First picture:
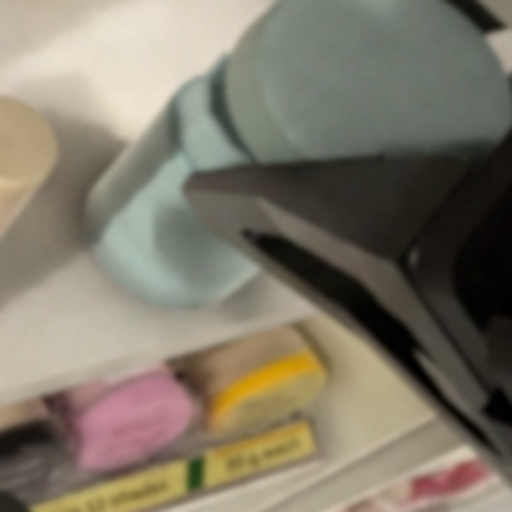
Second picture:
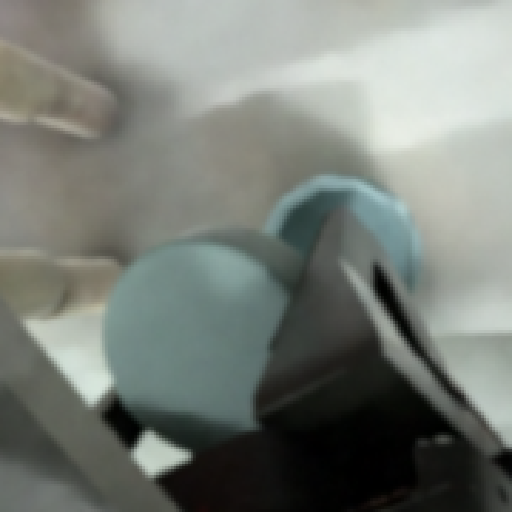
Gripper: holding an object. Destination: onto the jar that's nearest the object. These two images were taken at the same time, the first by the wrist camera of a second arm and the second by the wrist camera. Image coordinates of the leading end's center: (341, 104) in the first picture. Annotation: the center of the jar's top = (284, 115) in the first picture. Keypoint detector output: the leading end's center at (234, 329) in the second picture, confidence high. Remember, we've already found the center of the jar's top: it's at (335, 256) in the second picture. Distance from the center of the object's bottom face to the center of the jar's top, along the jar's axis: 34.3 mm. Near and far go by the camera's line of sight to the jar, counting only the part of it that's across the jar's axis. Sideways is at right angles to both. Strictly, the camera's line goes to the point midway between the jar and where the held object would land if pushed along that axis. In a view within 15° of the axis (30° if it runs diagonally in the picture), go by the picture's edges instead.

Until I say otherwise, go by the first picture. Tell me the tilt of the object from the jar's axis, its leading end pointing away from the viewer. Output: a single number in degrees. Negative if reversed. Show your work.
If it were straight, the object would be seen about 45° from end-on
It's seen about 31° from end-on
Its tail end leans 45 - 31 = 14° toward the viewer, so its leading end points away from the viewer
Final answer: 14
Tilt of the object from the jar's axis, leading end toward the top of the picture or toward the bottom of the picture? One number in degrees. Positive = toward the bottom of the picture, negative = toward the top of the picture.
-6
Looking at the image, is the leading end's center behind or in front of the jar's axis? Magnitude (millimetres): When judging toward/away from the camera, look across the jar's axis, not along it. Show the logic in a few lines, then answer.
Leading end at (341, 104), jar at (284, 115)
Gap along the axis ≈ 34.3 mm
Pushed straight on, it lands at (254, 184)
Its miss has a component of 73.5 px toward the viewer
Scale that way ≈ 3.54 px/mm
Offset = 73.5 / 3.54 = 20.8 mm
Final answer: In front, 20.8 mm
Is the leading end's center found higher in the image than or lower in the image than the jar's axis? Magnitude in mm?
Lower, 5.6 mm
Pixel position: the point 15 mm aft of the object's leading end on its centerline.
(382, 81)
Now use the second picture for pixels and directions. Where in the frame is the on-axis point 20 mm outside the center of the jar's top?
(326, 256)
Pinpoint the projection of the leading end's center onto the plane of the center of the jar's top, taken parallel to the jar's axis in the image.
(264, 316)
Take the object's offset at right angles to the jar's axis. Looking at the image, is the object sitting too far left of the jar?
Yes
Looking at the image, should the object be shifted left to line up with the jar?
No
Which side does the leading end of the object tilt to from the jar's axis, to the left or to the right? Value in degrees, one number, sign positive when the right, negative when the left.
10
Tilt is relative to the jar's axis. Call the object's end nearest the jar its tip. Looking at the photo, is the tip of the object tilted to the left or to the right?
To the right.
